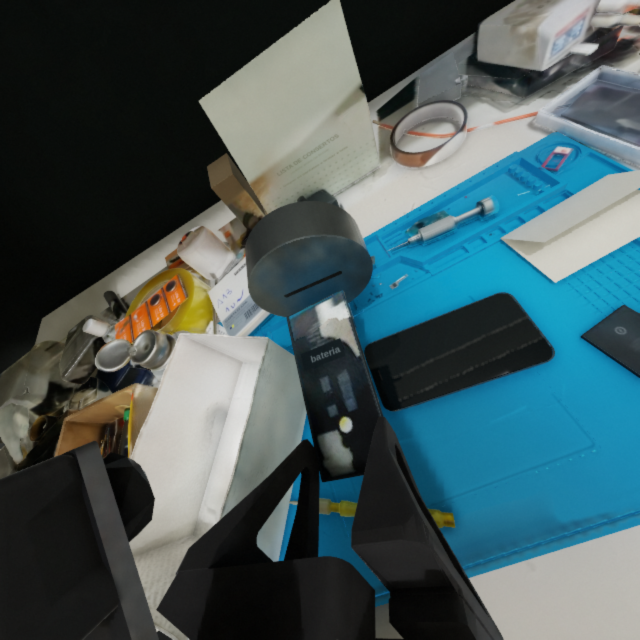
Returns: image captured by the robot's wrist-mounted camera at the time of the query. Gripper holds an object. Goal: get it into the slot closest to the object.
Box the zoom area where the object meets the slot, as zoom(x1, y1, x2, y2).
zoom(140, 230, 450, 540)
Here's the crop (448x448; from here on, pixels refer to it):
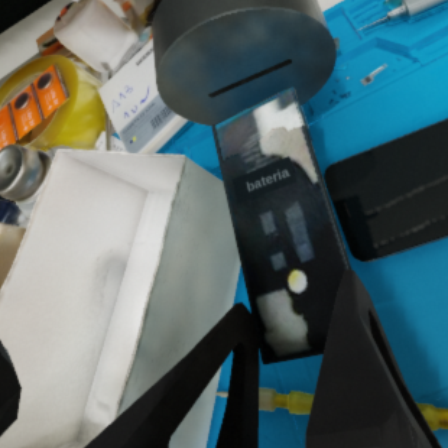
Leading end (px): x=250, y=106
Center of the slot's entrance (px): x=249, y=79
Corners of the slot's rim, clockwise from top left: x=207, y=94, x=290, y=58, x=292, y=62, x=210, y=98
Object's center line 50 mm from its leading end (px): x=276, y=205
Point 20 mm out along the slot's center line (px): x=256, y=110
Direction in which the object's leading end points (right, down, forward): [-0.24, -0.90, 0.37]
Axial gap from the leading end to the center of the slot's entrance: 20 mm
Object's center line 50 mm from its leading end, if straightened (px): x=273, y=202

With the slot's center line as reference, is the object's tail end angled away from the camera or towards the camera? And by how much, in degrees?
Away, 8°

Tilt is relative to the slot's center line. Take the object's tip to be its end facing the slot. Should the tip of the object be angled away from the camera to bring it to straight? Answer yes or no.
yes

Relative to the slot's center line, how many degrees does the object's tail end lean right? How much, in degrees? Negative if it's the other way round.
+1

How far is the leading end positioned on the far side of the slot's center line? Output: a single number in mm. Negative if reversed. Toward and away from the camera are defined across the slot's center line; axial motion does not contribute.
-4

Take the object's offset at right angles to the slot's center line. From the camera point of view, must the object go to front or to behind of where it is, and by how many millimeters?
To behind, 4 mm

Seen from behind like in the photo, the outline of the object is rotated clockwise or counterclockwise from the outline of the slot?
counterclockwise

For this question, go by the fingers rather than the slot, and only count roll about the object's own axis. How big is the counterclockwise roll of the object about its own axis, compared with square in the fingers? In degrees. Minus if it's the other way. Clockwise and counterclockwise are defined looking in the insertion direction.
0
